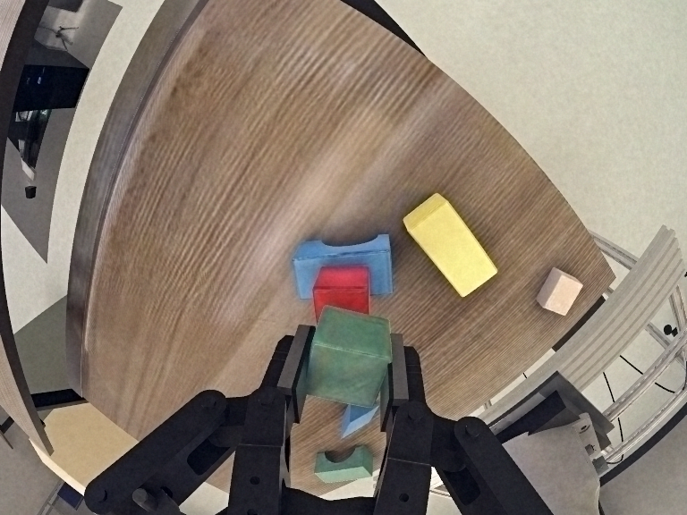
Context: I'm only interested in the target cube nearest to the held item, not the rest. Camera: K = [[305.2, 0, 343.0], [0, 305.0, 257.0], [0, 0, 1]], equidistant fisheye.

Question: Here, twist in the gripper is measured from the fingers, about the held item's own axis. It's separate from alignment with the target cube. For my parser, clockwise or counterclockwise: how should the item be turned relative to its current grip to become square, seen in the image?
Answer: counterclockwise
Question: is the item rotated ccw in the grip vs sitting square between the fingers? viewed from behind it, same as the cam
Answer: no
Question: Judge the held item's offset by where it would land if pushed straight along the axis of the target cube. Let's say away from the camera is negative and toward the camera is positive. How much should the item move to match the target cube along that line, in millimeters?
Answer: -2.2 mm
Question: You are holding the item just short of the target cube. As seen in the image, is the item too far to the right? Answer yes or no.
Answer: Yes
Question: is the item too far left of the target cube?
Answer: no
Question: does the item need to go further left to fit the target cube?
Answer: yes
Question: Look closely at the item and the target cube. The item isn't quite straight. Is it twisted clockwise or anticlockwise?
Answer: clockwise
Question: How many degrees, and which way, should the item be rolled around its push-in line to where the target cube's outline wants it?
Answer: 15° counterclockwise.
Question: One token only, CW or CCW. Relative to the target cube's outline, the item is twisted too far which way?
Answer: CW
